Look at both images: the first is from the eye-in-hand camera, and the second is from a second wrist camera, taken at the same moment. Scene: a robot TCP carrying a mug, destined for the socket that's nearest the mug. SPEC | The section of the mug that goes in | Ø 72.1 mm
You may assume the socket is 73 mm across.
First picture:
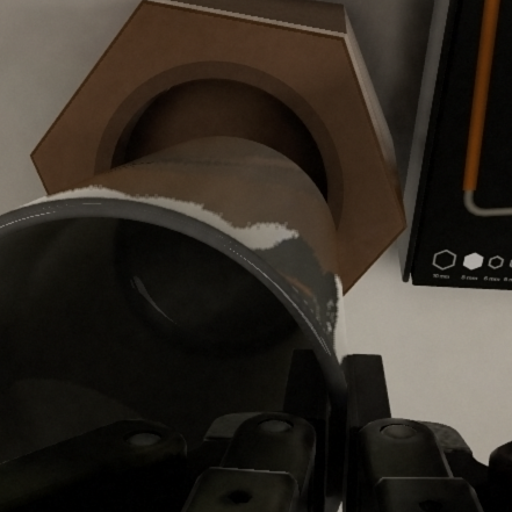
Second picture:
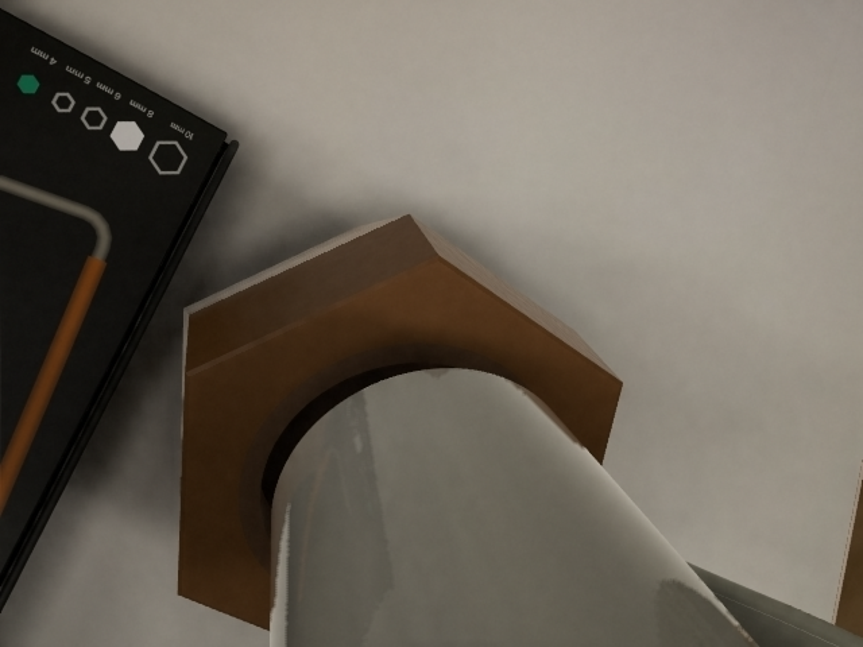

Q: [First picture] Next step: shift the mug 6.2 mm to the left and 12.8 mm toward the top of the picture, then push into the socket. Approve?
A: Yes. It's already straight, so go ahead.
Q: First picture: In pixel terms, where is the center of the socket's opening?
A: (217, 191)
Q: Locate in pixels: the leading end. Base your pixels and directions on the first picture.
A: (224, 250)
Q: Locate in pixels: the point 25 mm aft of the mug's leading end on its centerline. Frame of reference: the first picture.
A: (210, 273)
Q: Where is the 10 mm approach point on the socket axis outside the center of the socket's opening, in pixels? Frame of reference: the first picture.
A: (212, 197)
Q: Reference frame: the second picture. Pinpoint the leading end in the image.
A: (429, 505)
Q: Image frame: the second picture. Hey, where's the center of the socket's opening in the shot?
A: (403, 488)
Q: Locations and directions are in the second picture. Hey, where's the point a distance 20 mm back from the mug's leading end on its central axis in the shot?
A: (451, 564)
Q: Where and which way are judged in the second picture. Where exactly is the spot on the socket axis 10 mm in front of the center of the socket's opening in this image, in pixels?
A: (411, 512)
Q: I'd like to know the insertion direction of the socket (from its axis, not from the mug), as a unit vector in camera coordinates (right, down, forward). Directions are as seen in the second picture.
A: [-0.23, -0.40, 0.89]
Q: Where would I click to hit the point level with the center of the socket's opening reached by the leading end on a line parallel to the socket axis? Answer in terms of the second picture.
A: (405, 442)
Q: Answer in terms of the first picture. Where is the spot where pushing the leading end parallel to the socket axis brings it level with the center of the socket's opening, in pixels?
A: (237, 229)
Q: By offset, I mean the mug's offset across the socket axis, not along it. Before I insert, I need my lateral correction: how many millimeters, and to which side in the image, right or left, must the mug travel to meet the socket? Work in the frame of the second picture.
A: 4.4 mm, left
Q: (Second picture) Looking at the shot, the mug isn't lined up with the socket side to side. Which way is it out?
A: Right
